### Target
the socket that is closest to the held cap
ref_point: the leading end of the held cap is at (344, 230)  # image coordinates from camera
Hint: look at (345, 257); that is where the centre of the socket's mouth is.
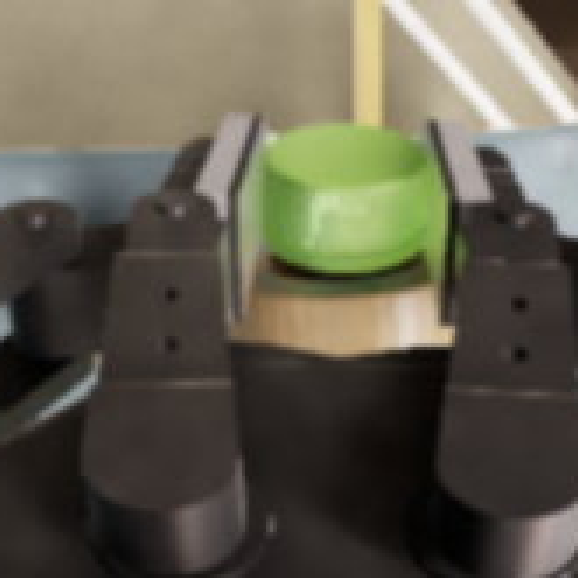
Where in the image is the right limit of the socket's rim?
(428, 251)

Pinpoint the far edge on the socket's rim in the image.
(344, 239)

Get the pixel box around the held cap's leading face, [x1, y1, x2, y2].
[261, 194, 427, 273]

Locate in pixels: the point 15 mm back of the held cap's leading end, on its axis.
(345, 156)

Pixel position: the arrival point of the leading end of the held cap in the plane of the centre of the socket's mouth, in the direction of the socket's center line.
(346, 264)

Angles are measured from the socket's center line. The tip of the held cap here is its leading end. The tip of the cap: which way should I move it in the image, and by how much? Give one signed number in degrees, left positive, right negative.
-4°

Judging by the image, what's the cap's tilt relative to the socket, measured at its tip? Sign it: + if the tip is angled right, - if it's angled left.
-4°

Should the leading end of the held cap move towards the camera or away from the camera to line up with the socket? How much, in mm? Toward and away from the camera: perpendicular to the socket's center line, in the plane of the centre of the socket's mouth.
Unclear from this view: somewhere between 1 mm towards and 10 mm away. A closer look or another angle would help.

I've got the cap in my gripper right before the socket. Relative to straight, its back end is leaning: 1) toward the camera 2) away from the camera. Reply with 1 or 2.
1

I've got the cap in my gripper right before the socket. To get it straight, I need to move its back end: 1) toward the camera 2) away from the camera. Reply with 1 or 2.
2

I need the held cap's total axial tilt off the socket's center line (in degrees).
16°
